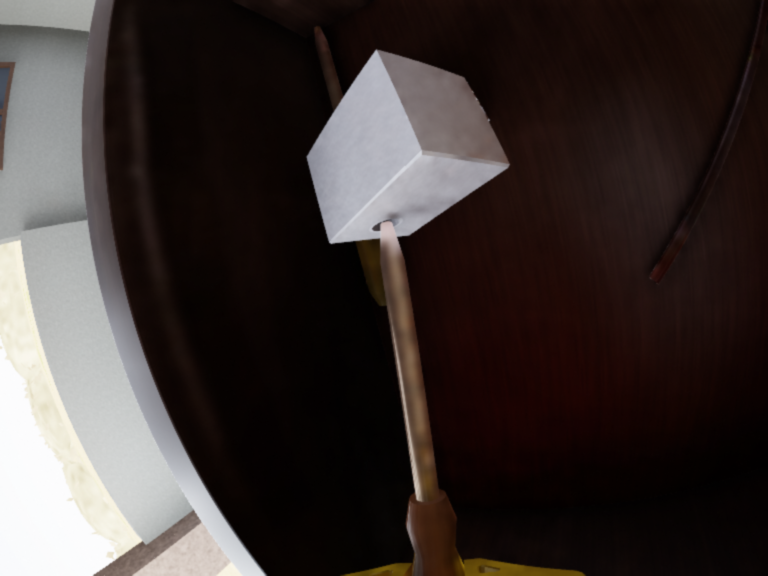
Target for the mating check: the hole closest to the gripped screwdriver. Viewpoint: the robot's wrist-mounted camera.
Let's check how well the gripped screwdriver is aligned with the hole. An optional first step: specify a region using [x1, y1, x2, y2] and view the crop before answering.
[290, 140, 480, 330]
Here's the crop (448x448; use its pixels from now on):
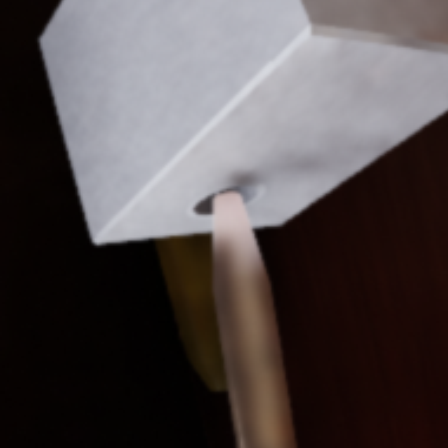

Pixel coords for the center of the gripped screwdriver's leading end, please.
[227, 197]

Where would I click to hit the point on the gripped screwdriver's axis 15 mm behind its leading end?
[248, 332]

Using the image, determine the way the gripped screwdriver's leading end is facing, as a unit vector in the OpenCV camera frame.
[-0.15, -0.98, 0.15]

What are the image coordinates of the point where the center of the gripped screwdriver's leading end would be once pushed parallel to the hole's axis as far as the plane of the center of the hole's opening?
[222, 182]

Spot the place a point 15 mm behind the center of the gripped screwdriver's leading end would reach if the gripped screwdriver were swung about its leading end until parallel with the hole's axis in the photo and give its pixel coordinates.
[269, 328]

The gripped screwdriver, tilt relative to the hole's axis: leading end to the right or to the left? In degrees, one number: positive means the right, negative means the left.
8

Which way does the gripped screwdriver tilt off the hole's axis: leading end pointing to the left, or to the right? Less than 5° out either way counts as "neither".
Right

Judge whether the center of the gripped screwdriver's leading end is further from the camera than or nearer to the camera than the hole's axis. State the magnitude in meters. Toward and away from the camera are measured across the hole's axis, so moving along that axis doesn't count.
0.0064 m nearer
